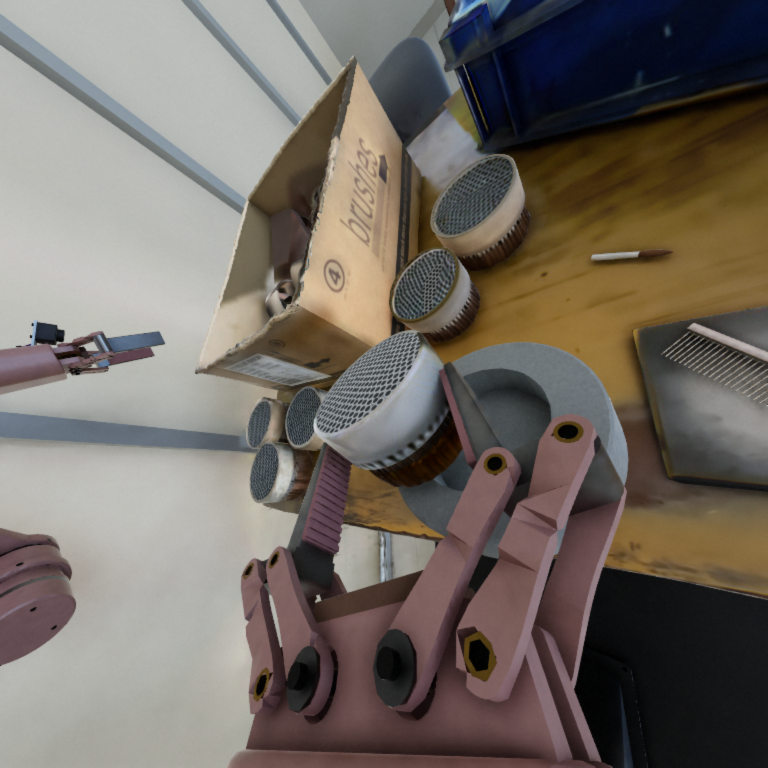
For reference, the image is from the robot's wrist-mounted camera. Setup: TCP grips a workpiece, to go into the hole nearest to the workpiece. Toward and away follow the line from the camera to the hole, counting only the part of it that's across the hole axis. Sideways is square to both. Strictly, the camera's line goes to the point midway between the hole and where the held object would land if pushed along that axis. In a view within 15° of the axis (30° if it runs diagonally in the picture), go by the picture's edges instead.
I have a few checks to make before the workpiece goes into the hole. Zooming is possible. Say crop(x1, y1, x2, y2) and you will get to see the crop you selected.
crop(310, 280, 640, 610)
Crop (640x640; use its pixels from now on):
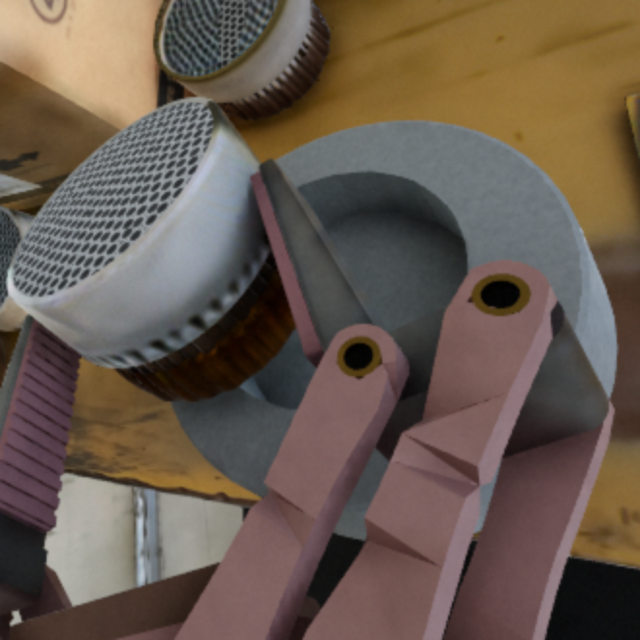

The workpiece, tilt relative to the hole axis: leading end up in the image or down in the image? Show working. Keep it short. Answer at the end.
Leading end at [213, 301]
50 mm back along its center line: [119, 205]
If it were straight, that would be at [113, 220]
The difference has a component of 14.2 px up in the image
At about 3.33 px/mm, that's 14.2 / 3.33 = 4.3 mm
Its back end leans asin(4.3 / 50) = 5° that way, so its leading end points down in the image
So: down

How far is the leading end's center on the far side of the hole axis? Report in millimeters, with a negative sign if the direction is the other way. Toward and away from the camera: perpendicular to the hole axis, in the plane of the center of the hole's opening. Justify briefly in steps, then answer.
Leading end at [213, 301], hole at [316, 276]
Gap along the axis ≈ 4.8 mm
Pushed straight in, it lands at [221, 307]
Its miss has a component of 48.4 px away from the camera
Scale that way ≈ 2.29 px/mm
Offset = 48.4 / 2.29 = 21.1 mm
So: 21.1

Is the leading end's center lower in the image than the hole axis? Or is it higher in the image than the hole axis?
lower

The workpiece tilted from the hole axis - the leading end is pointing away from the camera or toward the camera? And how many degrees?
toward, 5°

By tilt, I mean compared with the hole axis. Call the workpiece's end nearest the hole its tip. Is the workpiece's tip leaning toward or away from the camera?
It's leaning toward the camera.

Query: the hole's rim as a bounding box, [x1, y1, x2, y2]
[208, 171, 467, 410]

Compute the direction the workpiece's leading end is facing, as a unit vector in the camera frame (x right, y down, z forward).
[0.63, 0.67, 0.40]
